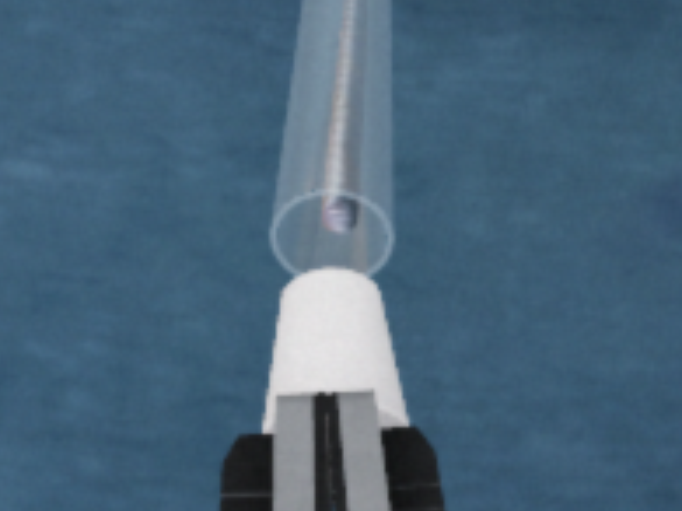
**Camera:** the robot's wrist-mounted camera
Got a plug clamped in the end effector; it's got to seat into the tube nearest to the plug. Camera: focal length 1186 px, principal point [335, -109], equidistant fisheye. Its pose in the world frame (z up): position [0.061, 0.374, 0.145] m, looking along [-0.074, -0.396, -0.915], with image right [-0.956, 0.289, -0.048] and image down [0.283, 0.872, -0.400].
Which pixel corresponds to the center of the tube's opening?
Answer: [331, 240]
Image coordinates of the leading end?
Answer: [330, 294]
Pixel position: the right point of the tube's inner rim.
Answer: [386, 243]
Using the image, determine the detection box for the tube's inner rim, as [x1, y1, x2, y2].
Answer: [277, 196, 385, 282]
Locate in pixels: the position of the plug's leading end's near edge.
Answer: [333, 265]
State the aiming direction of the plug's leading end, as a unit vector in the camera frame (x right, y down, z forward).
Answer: [-0.03, -0.58, 0.82]
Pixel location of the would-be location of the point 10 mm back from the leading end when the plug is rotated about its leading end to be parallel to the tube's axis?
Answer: [328, 337]
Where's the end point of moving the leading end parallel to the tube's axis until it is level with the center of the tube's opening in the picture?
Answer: [334, 221]
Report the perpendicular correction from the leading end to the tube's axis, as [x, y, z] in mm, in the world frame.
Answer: [1.4, 2.6, -2.8]
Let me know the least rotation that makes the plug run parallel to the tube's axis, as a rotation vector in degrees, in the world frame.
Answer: [15, -2, -2]
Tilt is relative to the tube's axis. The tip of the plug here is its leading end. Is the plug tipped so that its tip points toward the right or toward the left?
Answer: Its tip points toward the left.
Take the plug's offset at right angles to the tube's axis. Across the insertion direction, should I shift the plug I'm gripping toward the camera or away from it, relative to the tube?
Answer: I should shift it away from the camera.
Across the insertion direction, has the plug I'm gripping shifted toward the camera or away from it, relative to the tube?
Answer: It has shifted toward the camera.
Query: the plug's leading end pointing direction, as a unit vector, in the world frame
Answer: [-0.19, -0.84, -0.52]
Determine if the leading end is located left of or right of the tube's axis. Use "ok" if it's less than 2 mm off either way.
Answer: ok
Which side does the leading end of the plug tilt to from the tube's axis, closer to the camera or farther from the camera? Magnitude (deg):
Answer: 14° closer
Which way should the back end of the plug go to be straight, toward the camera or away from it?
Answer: Toward the camera, by 14°.
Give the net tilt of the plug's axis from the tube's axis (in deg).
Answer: 15
